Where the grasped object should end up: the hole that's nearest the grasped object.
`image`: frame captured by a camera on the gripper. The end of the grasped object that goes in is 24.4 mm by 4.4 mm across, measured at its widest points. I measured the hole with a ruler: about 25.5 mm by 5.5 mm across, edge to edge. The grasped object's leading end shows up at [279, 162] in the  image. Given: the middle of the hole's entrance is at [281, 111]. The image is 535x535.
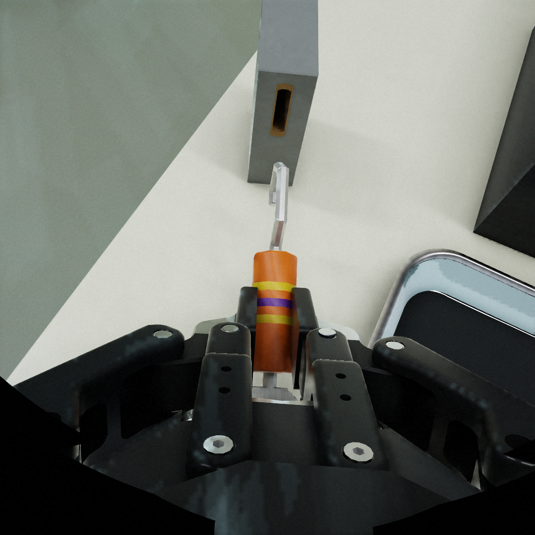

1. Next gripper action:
Swing the grasped object's tail end 12.3° toward the camera, pivoting on its leading end. Roll it 3.2° counterclockwise, as seen from its tail end. Then push it straight in.
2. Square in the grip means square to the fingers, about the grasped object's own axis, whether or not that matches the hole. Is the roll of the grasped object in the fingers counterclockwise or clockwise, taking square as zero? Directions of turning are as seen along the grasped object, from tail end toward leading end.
Clockwise
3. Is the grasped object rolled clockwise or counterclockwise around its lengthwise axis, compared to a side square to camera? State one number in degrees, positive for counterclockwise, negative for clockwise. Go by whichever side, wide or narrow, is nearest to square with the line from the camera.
-8.2
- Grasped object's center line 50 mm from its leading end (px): [273, 285]
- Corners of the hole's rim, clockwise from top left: [278, 88], [291, 90], [284, 132], [271, 131]
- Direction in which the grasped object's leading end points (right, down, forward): [0.05, -0.97, 0.24]
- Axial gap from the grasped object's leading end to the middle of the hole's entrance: 26.7 mm
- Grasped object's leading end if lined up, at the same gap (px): [279, 162]
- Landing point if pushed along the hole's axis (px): [281, 111]
